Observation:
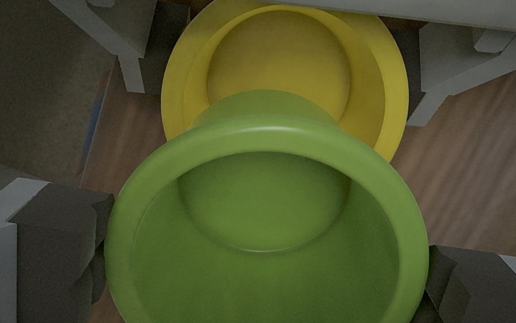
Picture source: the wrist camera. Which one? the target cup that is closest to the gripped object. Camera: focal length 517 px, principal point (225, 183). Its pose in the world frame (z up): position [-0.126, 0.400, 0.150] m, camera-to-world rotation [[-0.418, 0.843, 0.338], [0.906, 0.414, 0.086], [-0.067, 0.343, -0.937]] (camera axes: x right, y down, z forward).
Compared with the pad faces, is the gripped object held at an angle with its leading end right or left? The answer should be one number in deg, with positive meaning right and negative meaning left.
0.1
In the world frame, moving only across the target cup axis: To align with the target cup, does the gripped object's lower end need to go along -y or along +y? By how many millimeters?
-y, 2 mm
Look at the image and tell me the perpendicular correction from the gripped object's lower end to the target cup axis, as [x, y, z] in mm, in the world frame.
[-13.9, -2.0, 0.0]
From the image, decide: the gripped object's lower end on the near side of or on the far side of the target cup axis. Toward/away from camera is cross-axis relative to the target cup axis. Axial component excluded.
Far side
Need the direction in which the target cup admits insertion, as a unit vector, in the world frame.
[0.00, 0.00, -1.00]
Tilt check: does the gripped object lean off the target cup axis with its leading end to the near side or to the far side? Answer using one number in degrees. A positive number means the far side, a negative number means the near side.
-5.1
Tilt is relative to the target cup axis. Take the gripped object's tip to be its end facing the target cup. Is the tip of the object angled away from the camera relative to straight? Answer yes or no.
no
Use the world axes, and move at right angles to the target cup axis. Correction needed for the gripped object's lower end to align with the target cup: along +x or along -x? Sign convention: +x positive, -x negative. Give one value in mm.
-14
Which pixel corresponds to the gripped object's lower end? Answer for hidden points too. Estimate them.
(263, 176)
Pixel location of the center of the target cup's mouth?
(282, 111)
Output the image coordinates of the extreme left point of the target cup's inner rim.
(183, 119)
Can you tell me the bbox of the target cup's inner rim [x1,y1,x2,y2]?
[182, 5, 385, 204]
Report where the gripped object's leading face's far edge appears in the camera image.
(269, 253)
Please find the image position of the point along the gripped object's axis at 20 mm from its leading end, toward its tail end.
(262, 221)
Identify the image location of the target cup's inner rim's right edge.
(386, 102)
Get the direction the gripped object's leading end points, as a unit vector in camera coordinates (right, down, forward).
[0.07, -0.43, 0.90]
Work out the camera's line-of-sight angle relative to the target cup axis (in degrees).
12.3°
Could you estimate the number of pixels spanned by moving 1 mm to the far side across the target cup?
4.5
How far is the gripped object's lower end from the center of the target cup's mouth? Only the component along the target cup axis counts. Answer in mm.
Can't tell exactly from nearly end-on: probably 2 to 14 mm. A look from the side would settle it.
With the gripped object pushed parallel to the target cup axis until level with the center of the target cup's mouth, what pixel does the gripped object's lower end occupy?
(263, 168)
